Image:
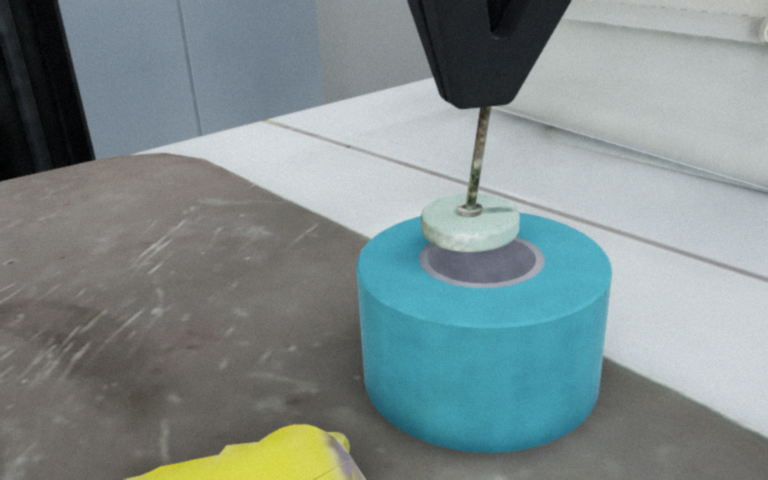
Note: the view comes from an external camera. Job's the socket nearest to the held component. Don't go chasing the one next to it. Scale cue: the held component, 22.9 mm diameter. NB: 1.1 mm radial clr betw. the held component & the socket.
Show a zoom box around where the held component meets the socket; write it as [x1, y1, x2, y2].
[330, 30, 610, 310]
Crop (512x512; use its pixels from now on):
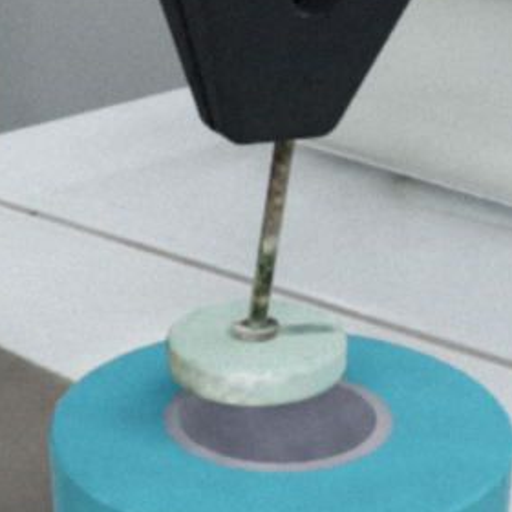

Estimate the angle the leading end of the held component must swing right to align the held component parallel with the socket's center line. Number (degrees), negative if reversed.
0

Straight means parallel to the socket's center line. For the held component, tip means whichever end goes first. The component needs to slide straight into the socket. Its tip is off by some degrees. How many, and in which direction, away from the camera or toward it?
2 degrees, away from the camera.

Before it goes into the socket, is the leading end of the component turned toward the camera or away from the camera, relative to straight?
away

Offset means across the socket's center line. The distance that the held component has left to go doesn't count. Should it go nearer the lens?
Yes

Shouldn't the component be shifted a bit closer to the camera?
Yes

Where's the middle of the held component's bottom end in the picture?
x=255, y=365

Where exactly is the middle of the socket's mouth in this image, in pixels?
x=276, y=415

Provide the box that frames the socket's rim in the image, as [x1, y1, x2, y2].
[179, 374, 376, 463]

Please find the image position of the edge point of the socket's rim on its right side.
x=376, y=417

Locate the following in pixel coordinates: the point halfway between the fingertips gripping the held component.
x=267, y=136

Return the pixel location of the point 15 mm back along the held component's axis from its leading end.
x=255, y=257

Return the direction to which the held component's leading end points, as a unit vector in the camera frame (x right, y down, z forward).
[0.06, 0.89, 0.46]

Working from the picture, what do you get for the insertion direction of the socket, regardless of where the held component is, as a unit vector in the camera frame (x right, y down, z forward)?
[0.05, 0.90, 0.43]

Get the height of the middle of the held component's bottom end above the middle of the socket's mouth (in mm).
5.4

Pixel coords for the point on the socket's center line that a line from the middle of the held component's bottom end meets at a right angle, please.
x=277, y=377

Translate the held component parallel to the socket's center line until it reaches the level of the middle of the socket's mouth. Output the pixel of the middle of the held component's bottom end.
x=255, y=403

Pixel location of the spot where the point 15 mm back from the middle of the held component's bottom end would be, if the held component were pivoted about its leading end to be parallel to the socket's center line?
x=256, y=256
